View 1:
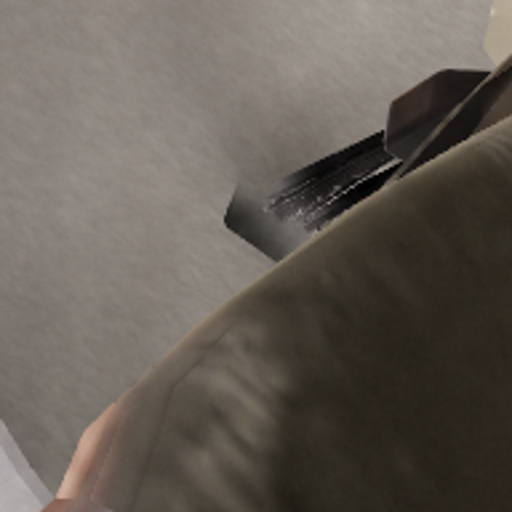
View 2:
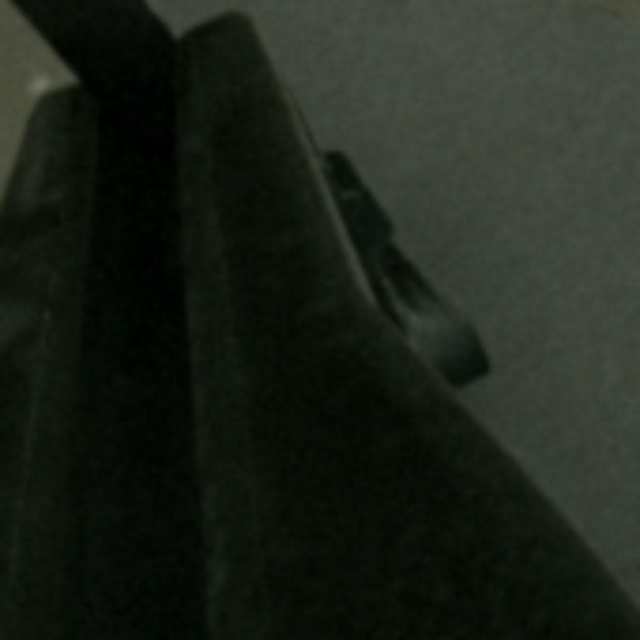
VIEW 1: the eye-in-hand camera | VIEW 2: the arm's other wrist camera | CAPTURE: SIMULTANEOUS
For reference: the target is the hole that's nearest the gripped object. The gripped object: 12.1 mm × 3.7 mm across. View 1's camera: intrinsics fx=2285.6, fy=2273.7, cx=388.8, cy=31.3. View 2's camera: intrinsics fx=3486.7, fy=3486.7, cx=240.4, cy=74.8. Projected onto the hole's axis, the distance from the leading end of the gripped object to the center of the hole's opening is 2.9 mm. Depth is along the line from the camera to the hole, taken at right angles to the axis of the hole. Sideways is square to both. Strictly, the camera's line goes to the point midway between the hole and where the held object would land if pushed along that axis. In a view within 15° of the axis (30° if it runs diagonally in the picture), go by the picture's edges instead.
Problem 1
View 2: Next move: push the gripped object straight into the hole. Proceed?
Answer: No. Twist the gripped object 10 degrees clockwise, as seen from its tail end. Then push it straight in.
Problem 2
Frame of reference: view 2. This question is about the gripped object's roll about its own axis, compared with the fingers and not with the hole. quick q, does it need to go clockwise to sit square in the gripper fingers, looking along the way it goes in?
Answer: yes
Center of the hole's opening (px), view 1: (303, 251)
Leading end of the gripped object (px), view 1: (332, 237)
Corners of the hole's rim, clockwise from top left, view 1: (239, 175), (381, 275), (366, 325), (221, 225)
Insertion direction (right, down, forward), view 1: [-0.62, 0.42, 0.67]
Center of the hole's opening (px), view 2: (387, 388)
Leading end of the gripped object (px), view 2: (375, 366)
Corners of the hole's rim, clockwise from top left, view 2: (283, 404), (469, 314), (493, 372), (304, 463)
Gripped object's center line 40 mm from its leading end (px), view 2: (118, 45)
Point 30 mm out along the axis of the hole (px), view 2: (207, 161)
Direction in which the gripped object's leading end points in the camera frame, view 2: [0.36, 0.48, 0.80]
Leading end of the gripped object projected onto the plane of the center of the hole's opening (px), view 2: (390, 385)
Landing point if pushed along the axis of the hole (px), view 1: (306, 252)
